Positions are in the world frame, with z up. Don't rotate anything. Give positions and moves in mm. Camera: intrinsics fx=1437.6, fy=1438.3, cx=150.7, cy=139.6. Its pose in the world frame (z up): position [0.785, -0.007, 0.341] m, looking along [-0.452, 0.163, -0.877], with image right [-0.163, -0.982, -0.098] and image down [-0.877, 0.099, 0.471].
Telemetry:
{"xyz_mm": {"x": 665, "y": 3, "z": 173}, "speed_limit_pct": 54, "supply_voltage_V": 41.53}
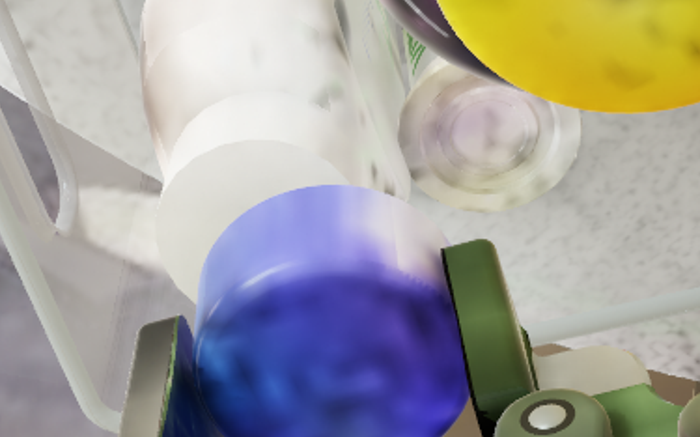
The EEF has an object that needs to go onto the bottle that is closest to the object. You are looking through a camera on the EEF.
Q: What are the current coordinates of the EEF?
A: {"x": 665, "y": 3, "z": 173}

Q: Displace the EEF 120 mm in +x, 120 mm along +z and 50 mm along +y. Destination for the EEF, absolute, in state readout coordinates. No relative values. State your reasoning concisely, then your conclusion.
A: Now at {"x": 665, "y": 3, "z": 173}
Move by {"x": 120, "y": 50, "z": 120}
x: 665 + 120 = 785
y: 3 + 50 = 53
z: 173 + 120 = 293
=> {"x": 785, "y": 53, "z": 293}
